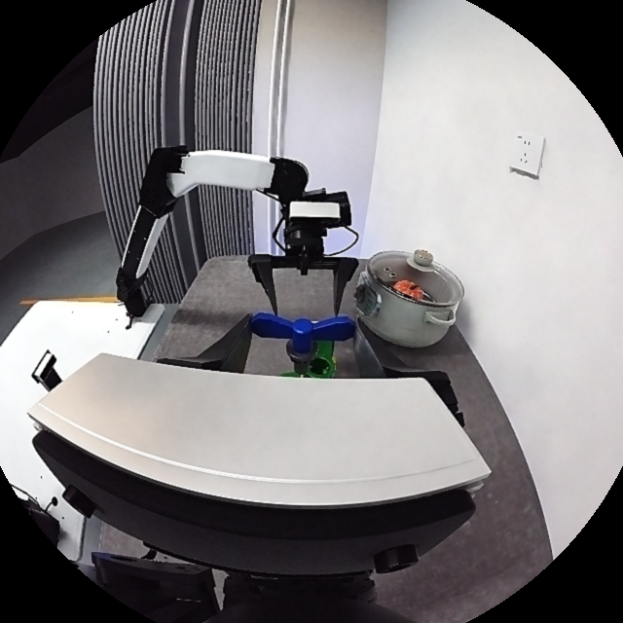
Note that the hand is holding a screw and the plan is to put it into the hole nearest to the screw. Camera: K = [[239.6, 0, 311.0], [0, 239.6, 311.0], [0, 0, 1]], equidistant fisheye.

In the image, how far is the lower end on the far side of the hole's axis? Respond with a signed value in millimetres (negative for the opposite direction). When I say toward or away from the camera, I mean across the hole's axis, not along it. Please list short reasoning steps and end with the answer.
Lower end at [301, 369], hole at [319, 365]
Gap along the axis ≈ 15.6 mm
Pushed straight in, it lands at [300, 380]
Its miss has a component of 16.4 px closer to the camera
Scale that way ≈ 0.87 px/mm
Offset = 16.4 / 0.87 = 18.9 mm
Answer: -18.9
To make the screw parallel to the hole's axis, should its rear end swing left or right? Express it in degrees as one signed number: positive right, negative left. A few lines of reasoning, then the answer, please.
Lower end at [301, 369]
50 mm back along its center line: [303, 327]
If it were straight, that would be at [303, 326]
The difference has a component of 0.0 px right
At about 1.44 px/mm, that's 0.0 / 1.44 = 0.0 mm
Its rear end leans asin(0.0 / 50) = 0° that way
Answer: 0
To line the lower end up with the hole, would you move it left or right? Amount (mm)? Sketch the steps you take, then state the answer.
Lower end at [301, 369], hole at [319, 365]
Gap along the axis ≈ 15.6 mm
Pushed straight in, it lands at [300, 380]
Its miss has a component of 17.3 px left
Scale that way ≈ 1.09 px/mm
Offset = 17.3 / 1.09 = 15.9 mm
Answer: 15.9 mm right
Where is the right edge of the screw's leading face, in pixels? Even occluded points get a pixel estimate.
[308, 370]
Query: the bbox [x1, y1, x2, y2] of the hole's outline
[308, 357, 329, 374]
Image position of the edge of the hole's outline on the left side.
[308, 364]
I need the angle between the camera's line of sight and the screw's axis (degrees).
36
